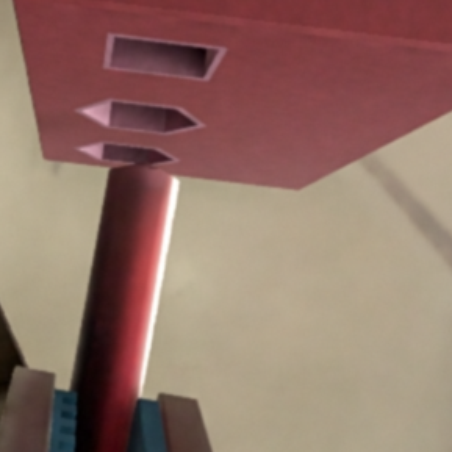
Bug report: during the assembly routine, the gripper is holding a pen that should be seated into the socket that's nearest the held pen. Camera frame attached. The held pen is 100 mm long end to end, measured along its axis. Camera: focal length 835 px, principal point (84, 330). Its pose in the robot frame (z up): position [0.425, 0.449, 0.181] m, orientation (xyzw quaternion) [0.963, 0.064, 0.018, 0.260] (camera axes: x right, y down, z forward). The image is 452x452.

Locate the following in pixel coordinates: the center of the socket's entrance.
(140, 118)

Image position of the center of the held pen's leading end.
(146, 161)

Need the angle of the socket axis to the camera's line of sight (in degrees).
76.9

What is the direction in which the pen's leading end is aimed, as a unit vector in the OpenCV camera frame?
[0.18, -0.98, 0.02]

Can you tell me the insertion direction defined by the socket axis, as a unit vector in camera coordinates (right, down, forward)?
[0.12, -0.99, -0.02]

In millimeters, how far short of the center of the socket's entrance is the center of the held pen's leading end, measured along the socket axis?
5 mm

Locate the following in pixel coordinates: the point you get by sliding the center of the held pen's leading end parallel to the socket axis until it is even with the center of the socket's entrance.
(150, 128)

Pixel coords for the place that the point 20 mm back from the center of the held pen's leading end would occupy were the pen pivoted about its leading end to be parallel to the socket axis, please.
(130, 297)

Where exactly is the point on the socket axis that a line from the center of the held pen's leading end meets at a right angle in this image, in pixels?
(136, 152)

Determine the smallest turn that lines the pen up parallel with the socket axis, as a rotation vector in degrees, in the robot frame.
[2, 2, 3]

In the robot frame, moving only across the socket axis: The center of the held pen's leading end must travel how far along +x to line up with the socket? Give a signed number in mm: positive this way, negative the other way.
-2

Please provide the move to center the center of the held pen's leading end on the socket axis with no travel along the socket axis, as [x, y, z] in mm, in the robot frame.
[-2.2, 2.7, 5.0]

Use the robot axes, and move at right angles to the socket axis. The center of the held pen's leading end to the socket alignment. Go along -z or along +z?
+z

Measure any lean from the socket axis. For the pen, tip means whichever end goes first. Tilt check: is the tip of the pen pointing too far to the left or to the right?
right

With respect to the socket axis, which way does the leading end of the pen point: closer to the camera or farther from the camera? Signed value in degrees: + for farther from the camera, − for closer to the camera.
+2.6

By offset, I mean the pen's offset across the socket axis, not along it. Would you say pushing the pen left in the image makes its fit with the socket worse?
No

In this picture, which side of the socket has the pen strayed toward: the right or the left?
It has strayed toward the right.

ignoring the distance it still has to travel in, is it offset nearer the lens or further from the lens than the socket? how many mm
further from the lens, 6 mm

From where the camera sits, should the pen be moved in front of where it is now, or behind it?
in front

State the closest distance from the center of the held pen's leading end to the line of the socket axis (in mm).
6
